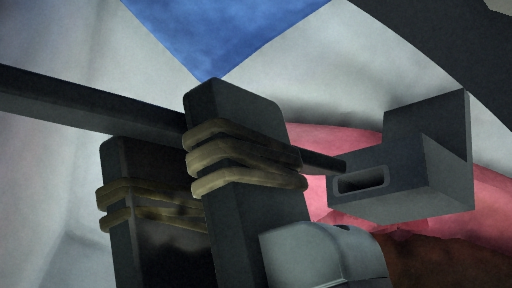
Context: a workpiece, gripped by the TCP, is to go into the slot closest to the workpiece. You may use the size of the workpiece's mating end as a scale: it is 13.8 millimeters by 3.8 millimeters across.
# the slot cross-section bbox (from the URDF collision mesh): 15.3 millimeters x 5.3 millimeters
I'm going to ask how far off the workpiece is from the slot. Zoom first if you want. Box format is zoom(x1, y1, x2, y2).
zoom(250, 120, 380, 250)
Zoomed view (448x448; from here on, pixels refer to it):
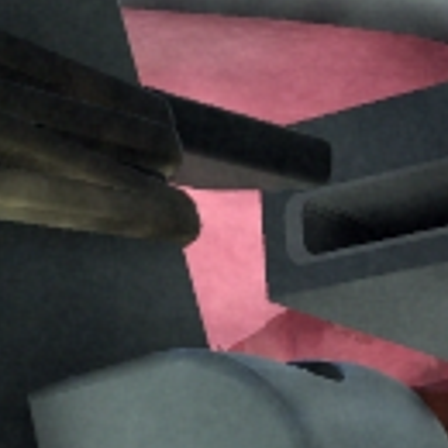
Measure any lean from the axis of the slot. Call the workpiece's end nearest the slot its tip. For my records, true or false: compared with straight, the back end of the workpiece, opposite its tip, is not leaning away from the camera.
True
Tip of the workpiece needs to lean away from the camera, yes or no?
No
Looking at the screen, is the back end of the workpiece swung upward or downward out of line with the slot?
downward
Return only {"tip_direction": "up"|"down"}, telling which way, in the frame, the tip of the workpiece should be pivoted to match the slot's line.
{"tip_direction": "down"}
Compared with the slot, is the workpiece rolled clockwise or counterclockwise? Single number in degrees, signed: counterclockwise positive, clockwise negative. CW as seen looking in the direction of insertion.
-10
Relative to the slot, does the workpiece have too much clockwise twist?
Yes.
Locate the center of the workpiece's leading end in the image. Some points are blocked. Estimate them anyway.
[276, 168]
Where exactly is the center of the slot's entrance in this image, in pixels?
[379, 210]
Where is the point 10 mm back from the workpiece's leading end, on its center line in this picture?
[209, 151]
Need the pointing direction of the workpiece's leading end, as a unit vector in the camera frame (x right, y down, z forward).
[0.61, 0.16, 0.77]
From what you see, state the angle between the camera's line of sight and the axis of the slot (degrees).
32°
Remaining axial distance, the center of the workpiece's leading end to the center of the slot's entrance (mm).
15.4 mm
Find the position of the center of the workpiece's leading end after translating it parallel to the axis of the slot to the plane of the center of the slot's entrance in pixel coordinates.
[374, 209]
